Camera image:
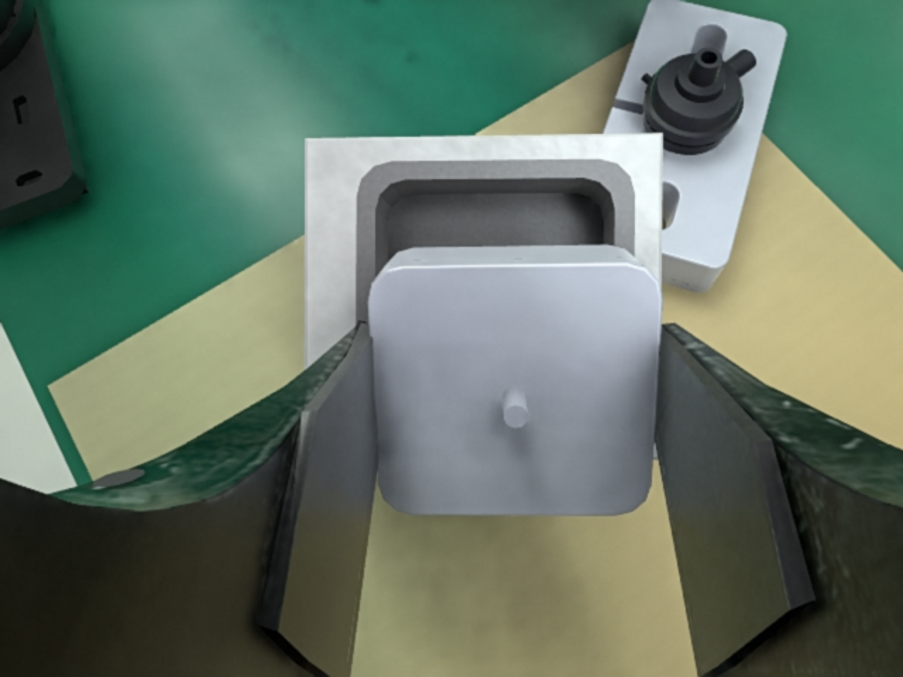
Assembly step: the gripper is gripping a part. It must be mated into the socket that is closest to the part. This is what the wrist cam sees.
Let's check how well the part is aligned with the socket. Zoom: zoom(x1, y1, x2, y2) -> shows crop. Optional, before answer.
zoom(210, 127, 760, 677)
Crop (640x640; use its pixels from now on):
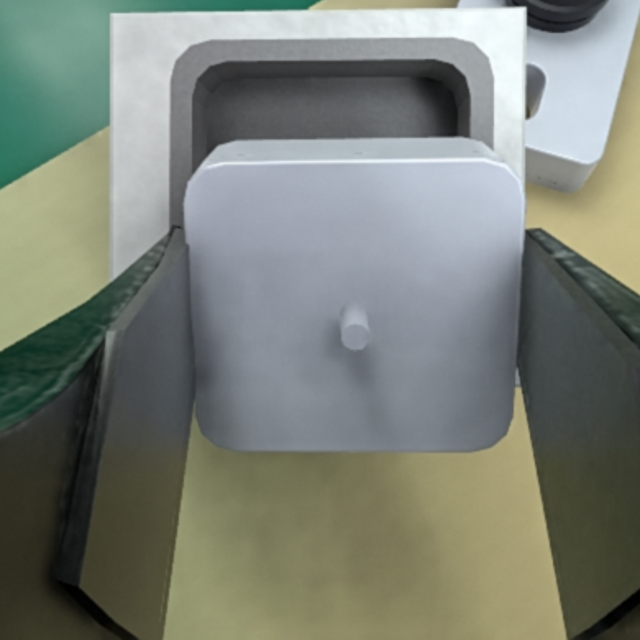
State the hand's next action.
Tilt the part's tail end 15° up in the image, pivoting on its leading end. Shift the part 4.0 mm left and 16.3 mm up in the image. Then push it straight in.
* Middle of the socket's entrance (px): [328, 191]
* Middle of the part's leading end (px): [348, 274]
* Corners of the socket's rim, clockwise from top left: [192, 61], [470, 58], [468, 325], [191, 321]
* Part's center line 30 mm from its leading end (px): [355, 334]
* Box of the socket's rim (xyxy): [191, 58, 470, 325]
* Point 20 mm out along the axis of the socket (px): [326, 186]
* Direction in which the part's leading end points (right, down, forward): [0.05, -0.28, 0.96]
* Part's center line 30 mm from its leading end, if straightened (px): [350, 283]
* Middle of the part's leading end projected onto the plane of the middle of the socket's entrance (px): [348, 272]
